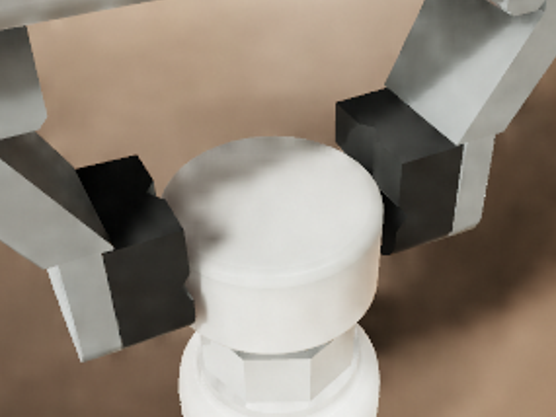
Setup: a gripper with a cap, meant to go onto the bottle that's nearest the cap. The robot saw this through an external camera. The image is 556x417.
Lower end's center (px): (273, 274)
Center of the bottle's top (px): (277, 297)
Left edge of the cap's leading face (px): (169, 278)
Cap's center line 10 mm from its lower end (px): (271, 222)
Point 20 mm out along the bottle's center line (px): (274, 197)
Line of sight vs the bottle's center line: 40.8°
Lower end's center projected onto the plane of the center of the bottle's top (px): (274, 300)
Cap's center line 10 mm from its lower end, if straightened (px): (272, 224)

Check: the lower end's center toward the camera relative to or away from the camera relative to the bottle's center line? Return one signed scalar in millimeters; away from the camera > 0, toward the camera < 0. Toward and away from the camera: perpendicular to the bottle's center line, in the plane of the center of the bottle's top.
-0.5

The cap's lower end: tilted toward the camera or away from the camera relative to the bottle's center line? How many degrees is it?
Toward, 2.1°

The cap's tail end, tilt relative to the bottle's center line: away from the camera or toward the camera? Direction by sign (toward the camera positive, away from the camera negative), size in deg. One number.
-2.1
